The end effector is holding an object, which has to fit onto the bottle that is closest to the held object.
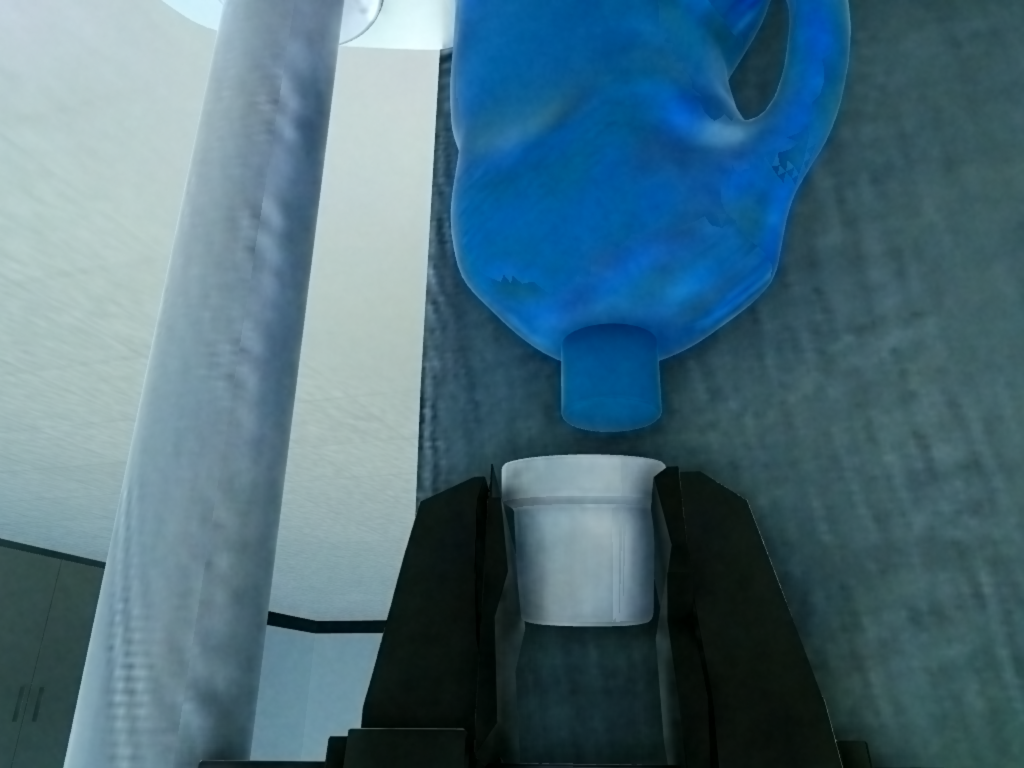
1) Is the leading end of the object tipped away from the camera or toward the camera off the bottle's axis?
toward

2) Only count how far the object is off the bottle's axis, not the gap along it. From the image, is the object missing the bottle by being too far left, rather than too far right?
Yes

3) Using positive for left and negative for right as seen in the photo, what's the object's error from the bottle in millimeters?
+4.6 mm

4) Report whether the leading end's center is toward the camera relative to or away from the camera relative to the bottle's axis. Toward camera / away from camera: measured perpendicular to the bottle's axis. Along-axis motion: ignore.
away

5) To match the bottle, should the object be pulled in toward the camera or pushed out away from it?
Pulled in
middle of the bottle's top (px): (611, 416)
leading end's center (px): (583, 465)
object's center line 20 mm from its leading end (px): (585, 596)
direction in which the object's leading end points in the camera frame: [0.00, -0.97, 0.23]
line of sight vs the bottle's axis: 69.7°
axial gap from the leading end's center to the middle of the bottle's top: 6.8 mm
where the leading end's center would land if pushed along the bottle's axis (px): (582, 424)
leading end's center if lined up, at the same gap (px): (612, 458)
